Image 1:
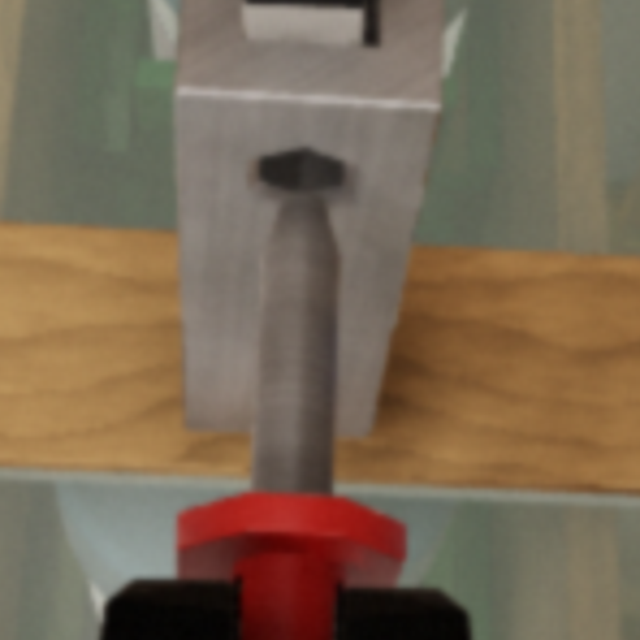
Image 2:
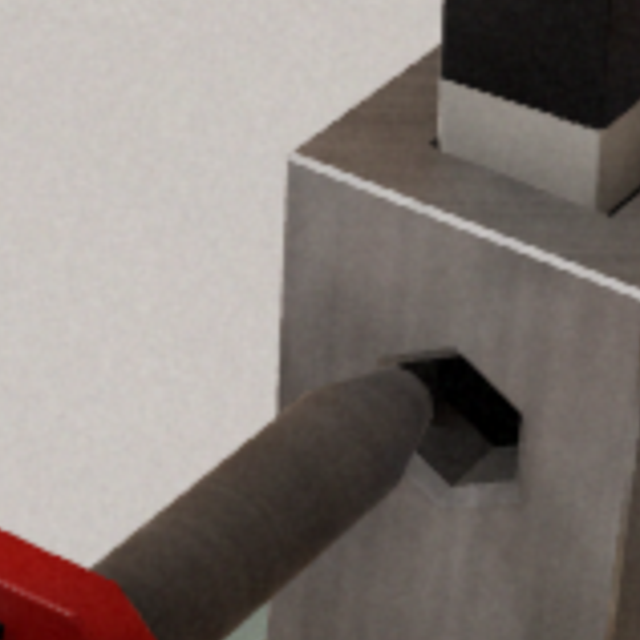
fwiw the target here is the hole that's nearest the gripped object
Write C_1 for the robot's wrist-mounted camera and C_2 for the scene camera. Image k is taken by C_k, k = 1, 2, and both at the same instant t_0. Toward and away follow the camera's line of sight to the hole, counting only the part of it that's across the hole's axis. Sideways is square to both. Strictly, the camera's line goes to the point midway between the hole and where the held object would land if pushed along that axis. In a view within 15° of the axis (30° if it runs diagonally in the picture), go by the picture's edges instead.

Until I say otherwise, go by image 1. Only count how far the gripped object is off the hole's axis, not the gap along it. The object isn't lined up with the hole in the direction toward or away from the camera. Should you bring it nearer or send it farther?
Farther
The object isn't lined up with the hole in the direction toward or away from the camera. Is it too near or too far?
Too near
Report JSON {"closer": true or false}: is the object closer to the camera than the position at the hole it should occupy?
{"closer": true}
